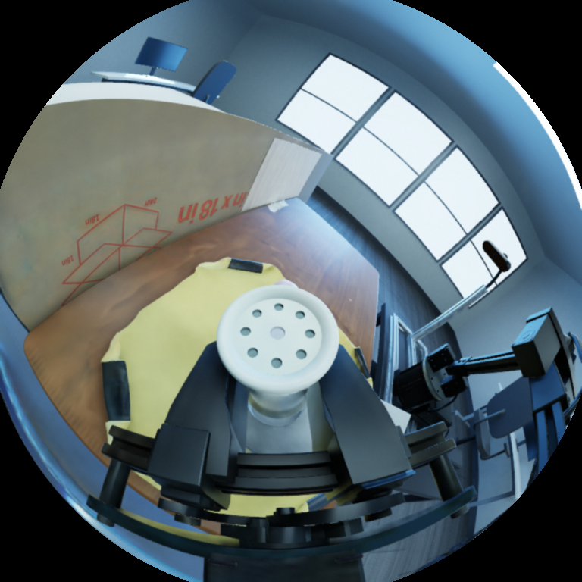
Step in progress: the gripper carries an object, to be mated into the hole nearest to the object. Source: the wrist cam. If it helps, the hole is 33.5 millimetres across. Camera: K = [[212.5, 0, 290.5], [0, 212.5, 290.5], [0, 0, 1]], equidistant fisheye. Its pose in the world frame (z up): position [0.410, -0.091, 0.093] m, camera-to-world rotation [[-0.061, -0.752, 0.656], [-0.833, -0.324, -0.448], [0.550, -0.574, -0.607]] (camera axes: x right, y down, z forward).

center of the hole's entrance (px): (277, 396)
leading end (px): (278, 386)
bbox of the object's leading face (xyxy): [244, 356, 311, 418]
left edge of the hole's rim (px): (246, 394)
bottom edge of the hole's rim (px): (276, 426)
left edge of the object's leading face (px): (244, 384)

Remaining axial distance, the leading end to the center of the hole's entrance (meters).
Can't tell exactly from nearly end-on: probably 0.0130 to 0.0260 m. A side view would settle it.
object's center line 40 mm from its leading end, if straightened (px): (281, 352)
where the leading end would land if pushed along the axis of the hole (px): (277, 395)

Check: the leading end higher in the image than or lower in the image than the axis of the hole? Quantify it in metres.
higher, 0.0003 m

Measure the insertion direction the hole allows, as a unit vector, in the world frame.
[0.04, -0.49, -0.87]

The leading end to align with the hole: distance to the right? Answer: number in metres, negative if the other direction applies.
-0.0003

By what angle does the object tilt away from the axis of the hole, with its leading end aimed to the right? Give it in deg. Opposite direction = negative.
1.3

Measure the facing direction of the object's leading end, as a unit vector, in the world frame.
[0.00, -0.51, -0.86]

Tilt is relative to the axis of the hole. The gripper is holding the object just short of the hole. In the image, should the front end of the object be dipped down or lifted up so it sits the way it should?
up

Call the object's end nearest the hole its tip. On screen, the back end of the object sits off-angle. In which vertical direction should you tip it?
Down

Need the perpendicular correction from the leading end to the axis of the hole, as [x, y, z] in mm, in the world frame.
[-0.2, 0.2, -0.1]
